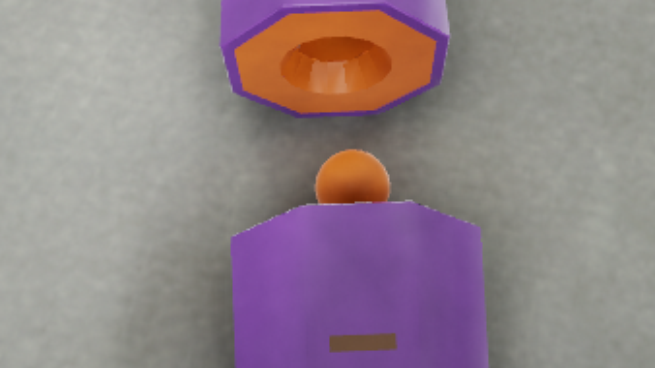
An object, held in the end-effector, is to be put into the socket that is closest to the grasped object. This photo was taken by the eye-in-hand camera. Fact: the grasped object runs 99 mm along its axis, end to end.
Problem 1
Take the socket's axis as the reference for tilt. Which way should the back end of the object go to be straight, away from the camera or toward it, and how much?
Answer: Away from the camera, 2 degrees.
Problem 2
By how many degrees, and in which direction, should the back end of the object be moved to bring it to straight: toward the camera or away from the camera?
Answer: 2°, away from the camera
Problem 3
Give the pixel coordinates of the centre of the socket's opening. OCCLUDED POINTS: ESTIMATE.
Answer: (336, 66)
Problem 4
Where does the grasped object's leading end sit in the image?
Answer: (351, 153)
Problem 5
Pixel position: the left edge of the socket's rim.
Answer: (281, 68)
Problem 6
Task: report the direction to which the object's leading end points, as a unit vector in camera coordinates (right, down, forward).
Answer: [-0.04, -0.94, 0.34]
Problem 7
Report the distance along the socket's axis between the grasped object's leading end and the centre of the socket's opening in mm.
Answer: 15.2 mm
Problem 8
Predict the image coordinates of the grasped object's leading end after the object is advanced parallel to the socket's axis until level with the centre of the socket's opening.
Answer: (346, 63)
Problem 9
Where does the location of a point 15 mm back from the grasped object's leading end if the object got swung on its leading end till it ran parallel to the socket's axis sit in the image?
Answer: (355, 249)
